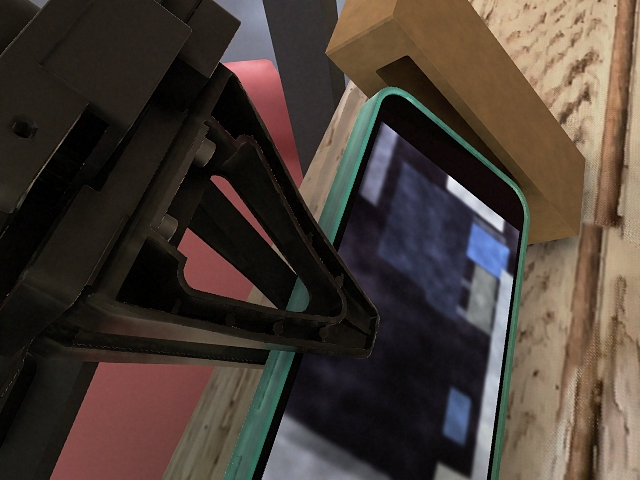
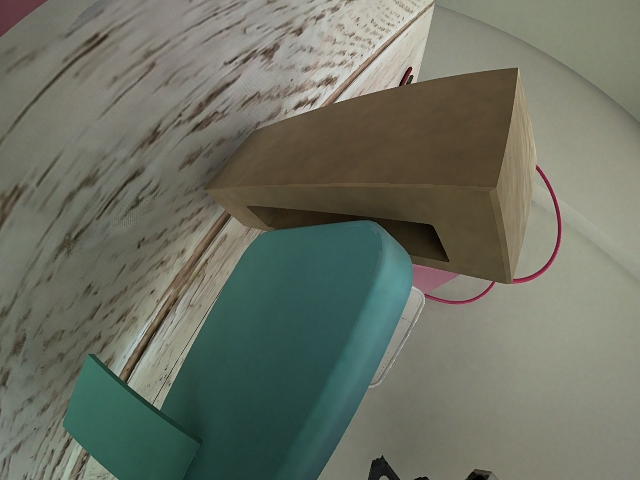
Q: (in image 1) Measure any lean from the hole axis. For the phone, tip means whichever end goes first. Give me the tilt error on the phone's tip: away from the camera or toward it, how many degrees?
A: Away from the camera, 5°
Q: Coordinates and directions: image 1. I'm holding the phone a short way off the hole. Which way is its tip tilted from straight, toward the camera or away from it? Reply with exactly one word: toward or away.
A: away
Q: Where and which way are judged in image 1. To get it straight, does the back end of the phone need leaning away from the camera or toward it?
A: Away from the camera
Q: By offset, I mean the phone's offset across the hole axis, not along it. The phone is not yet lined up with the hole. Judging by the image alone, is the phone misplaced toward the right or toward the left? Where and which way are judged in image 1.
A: Toward the left
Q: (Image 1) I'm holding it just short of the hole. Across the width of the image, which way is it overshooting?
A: To the left.
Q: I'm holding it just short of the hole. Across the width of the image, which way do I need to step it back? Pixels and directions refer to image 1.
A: To the right.
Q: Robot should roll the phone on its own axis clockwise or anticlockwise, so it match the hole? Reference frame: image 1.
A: clockwise
